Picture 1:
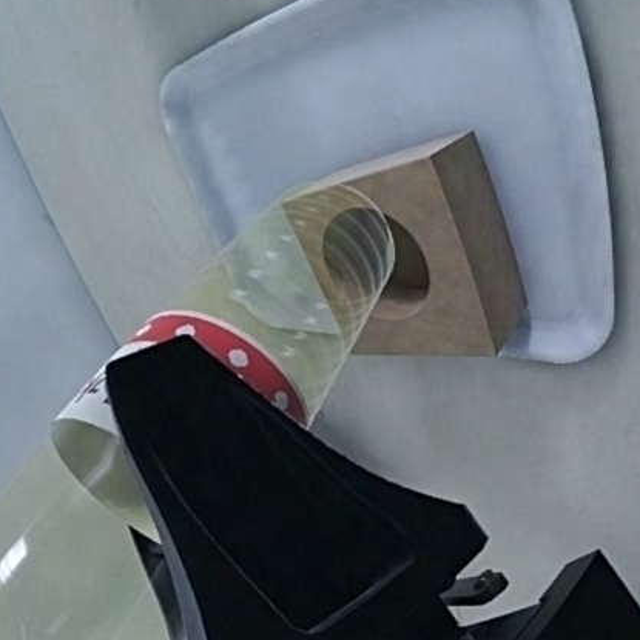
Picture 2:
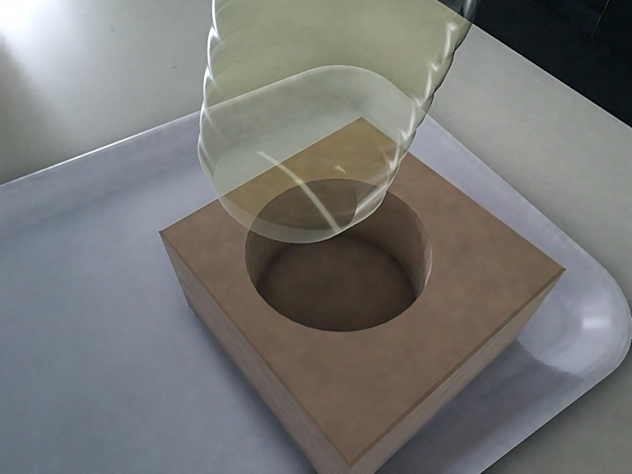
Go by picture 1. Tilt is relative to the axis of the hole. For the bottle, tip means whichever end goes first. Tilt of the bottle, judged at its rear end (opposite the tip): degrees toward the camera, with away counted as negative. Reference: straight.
10°
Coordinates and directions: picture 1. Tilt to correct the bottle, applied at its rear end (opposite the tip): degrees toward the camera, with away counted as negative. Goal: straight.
-10°
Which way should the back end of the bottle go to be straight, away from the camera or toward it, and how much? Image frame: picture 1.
Away from the camera, 10 degrees.
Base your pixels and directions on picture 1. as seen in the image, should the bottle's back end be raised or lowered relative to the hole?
it should be raised.
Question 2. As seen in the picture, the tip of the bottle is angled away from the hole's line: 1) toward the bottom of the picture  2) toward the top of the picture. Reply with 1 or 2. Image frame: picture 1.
2
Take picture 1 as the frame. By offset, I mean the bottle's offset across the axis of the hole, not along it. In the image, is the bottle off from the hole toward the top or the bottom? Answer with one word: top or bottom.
top
